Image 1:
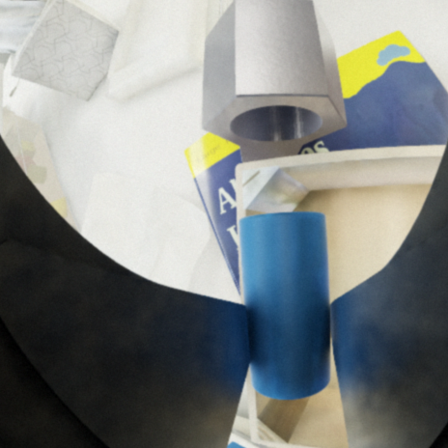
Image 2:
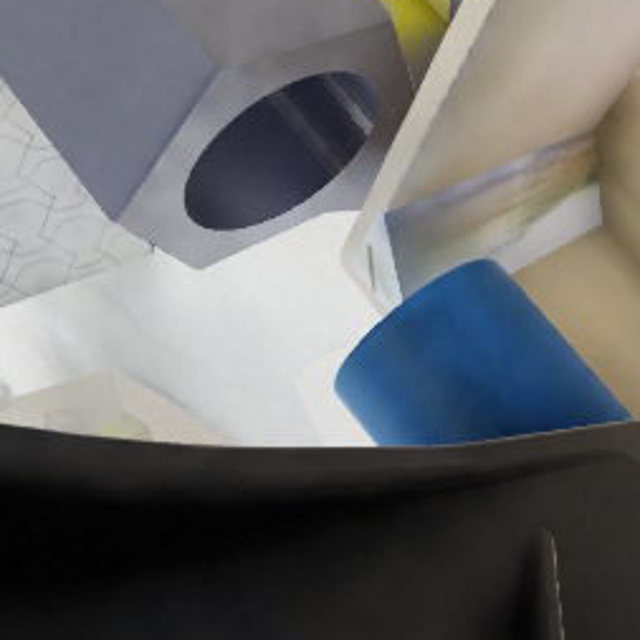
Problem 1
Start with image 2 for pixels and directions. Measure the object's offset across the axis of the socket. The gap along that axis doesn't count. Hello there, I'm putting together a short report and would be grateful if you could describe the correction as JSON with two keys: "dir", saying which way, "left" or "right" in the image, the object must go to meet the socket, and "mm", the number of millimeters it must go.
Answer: {"dir": "right", "mm": 1.0}

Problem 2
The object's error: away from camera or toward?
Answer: Toward the camera.

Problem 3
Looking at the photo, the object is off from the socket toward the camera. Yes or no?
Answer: Yes
